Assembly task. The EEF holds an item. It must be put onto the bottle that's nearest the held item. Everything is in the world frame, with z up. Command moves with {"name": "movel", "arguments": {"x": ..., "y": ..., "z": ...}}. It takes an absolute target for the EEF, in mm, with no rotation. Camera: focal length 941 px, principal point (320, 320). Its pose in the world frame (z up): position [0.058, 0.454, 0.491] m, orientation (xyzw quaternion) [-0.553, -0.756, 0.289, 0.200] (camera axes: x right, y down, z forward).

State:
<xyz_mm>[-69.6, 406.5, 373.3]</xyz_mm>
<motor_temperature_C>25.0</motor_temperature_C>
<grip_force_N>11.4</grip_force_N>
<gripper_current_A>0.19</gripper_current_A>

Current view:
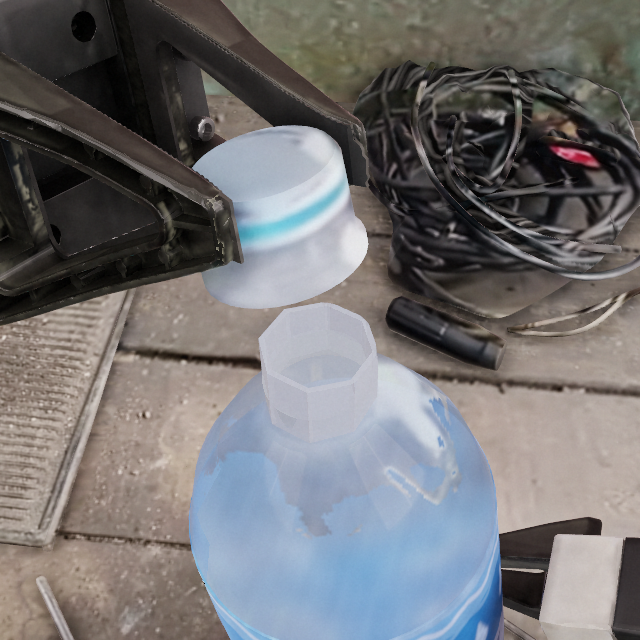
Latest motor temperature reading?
25.0 C
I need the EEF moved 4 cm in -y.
{"name": "movel", "arguments": {"x": -69.6, "y": 366.5, "z": 373.3}}
